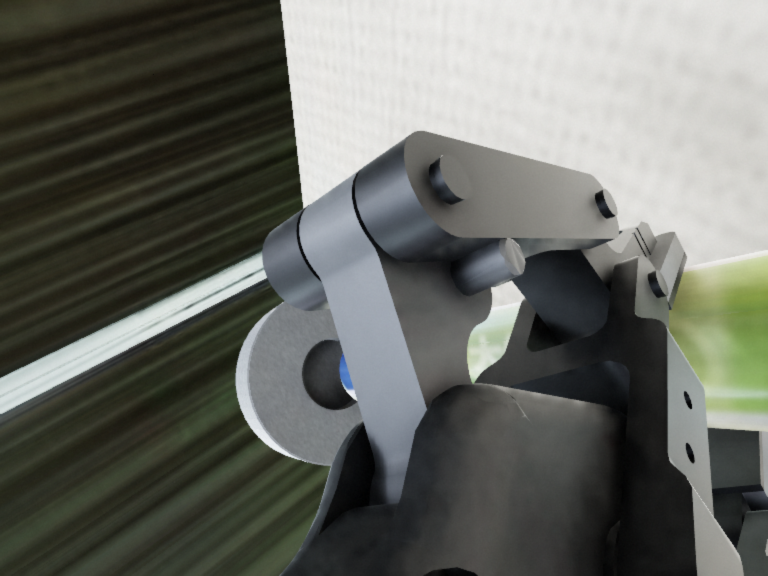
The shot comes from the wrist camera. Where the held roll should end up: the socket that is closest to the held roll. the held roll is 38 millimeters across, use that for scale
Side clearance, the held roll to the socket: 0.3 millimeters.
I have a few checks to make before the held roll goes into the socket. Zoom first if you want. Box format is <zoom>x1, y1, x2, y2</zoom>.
<zoom>230, 140, 540, 450</zoom>
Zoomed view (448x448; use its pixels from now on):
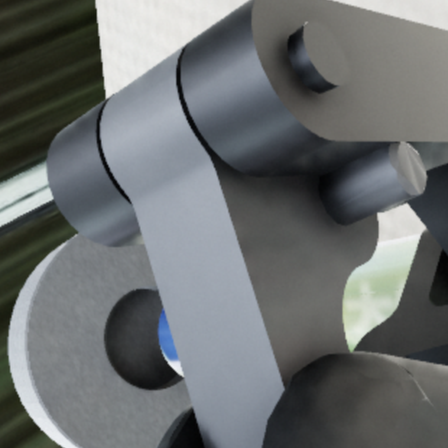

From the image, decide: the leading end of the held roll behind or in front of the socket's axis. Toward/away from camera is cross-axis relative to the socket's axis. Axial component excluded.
Behind

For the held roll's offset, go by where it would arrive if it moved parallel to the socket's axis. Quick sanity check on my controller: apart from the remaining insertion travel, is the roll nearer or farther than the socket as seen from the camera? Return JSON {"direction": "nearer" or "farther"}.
{"direction": "farther"}

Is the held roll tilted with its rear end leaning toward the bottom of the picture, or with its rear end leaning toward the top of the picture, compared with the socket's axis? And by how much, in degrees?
Down, 2°

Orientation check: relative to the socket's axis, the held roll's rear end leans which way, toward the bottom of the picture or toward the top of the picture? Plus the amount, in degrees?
Down, 2°

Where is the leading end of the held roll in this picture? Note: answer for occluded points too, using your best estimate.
(203,331)

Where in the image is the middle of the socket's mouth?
(154,337)

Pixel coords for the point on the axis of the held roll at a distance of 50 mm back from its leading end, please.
(268,326)

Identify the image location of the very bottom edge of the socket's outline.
(161,389)

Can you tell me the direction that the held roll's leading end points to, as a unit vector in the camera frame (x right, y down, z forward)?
[-0.44, 0.16, 0.88]

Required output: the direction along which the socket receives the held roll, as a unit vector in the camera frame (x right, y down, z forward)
[-0.42, 0.19, 0.89]

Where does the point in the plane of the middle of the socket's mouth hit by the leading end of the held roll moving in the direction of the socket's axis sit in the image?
(198,332)
